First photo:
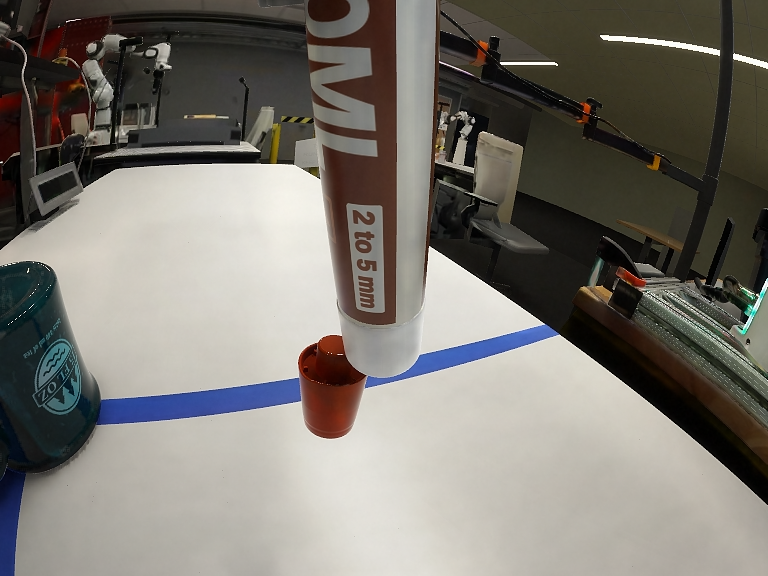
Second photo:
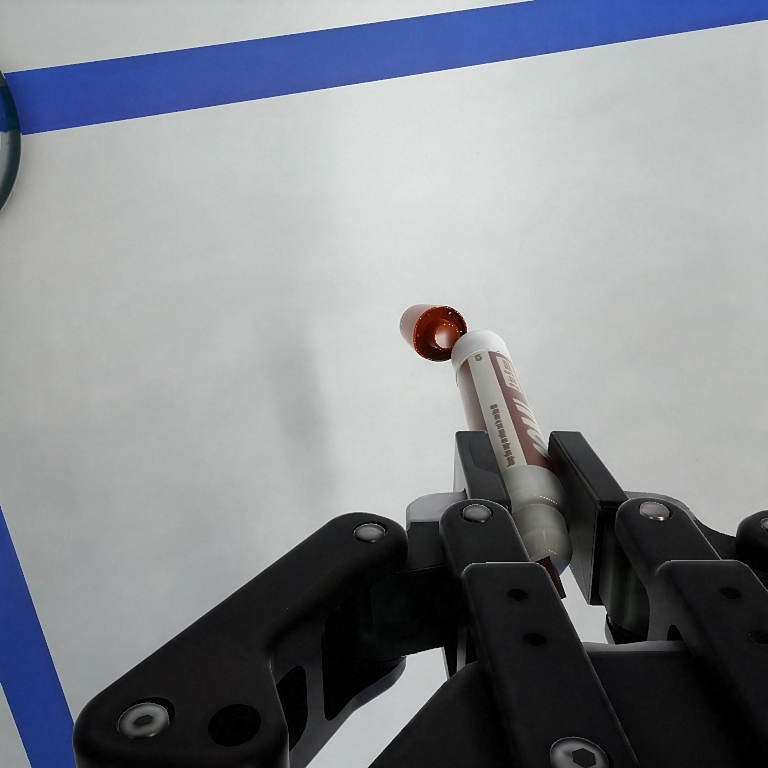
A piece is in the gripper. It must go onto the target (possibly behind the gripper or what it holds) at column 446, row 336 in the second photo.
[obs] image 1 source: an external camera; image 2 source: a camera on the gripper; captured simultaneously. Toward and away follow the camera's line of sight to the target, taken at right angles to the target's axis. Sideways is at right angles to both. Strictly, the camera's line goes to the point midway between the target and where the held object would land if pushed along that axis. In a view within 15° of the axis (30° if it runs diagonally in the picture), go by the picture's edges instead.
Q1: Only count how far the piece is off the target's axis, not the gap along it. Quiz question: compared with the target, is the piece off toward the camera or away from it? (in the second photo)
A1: Away from it
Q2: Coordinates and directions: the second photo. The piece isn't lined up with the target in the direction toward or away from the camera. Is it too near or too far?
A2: Too far
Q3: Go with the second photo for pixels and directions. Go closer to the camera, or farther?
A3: Closer.
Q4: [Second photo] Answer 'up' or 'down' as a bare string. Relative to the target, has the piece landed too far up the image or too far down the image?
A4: down
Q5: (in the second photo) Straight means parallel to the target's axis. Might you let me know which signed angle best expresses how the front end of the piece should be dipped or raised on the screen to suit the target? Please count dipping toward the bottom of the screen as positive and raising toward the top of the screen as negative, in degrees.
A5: +18°
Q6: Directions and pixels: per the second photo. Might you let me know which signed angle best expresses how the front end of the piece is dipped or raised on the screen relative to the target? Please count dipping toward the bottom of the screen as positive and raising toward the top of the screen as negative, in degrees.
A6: -18°
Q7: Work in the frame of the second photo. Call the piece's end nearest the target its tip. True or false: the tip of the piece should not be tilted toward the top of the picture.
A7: True
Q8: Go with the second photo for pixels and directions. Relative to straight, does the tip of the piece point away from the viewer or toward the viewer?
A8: away
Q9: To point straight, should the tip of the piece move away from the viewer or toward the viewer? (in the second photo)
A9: toward
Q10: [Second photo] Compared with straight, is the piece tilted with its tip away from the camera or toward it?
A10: It's tilted with its tip away from the camera.
